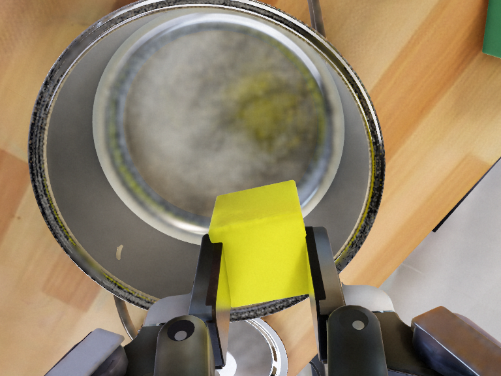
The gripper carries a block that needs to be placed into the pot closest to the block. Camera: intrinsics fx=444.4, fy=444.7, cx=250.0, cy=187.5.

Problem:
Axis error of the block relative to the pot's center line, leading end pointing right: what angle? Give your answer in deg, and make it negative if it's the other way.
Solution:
1
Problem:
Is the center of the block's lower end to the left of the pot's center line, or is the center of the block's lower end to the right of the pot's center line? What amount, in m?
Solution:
0.022 m right
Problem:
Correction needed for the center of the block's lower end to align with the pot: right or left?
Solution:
left
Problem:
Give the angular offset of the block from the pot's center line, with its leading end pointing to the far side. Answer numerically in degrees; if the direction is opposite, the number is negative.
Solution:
3
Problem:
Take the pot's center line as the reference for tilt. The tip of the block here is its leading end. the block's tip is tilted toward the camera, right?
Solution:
no
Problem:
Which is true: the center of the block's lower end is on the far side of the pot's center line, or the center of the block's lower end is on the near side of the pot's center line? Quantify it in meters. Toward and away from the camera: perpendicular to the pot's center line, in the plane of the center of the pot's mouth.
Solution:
0.012 m to the far side
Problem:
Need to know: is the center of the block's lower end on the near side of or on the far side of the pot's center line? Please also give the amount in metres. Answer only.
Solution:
0.012 m to the far side
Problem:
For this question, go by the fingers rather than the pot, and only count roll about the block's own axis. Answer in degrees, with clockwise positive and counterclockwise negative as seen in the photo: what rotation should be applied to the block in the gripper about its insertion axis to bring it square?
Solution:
+8°
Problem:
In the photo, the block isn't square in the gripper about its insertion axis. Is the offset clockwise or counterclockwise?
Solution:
Counterclockwise
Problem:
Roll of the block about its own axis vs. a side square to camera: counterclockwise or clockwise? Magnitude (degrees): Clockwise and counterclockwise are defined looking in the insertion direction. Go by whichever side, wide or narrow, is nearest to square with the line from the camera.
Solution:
12° counterclockwise
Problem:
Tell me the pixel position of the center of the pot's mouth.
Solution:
(207, 182)
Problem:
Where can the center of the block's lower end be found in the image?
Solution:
(263, 222)
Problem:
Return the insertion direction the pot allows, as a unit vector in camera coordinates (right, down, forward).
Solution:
[0.02, -0.42, 0.91]
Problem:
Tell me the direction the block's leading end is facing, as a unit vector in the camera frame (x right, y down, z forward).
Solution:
[0.02, -0.37, 0.93]
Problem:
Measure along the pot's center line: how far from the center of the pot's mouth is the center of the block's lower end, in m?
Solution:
0.003 m
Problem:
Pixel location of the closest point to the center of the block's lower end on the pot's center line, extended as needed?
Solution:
(206, 186)
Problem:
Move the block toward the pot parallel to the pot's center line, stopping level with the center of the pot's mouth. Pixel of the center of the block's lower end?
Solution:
(263, 218)
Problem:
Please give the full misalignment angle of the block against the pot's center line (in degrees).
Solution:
3
